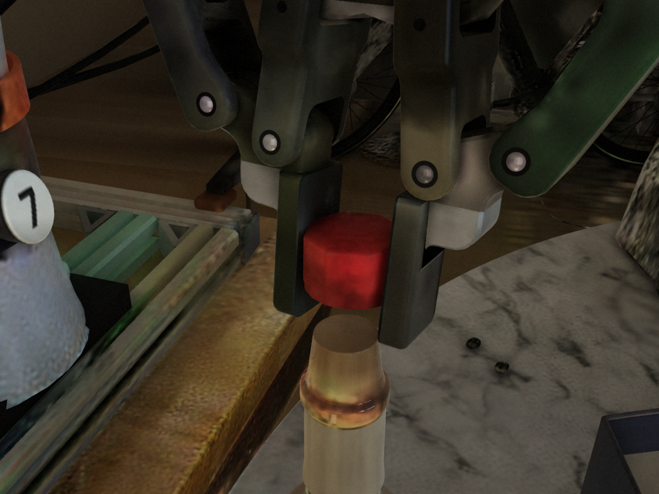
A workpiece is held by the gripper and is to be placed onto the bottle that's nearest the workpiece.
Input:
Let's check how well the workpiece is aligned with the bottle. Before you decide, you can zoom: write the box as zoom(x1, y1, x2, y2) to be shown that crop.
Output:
zoom(220, 210, 490, 480)
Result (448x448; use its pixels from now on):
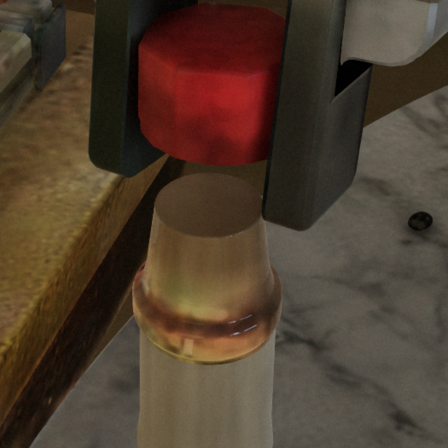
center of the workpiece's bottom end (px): [220, 123]
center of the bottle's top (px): [209, 203]
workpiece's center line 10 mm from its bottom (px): [223, 63]
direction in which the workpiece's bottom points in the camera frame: [-0.02, 0.89, 0.45]
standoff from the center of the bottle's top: 22 mm
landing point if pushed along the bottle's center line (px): [218, 238]

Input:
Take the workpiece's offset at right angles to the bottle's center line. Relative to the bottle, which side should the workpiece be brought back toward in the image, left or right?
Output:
Left

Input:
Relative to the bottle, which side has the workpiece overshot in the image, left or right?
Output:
Right

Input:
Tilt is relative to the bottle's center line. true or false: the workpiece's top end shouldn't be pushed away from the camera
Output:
true

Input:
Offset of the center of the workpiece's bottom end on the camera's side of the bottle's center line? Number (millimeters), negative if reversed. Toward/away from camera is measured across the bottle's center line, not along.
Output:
+9

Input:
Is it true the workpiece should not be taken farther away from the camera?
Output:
No
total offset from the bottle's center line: 9 mm
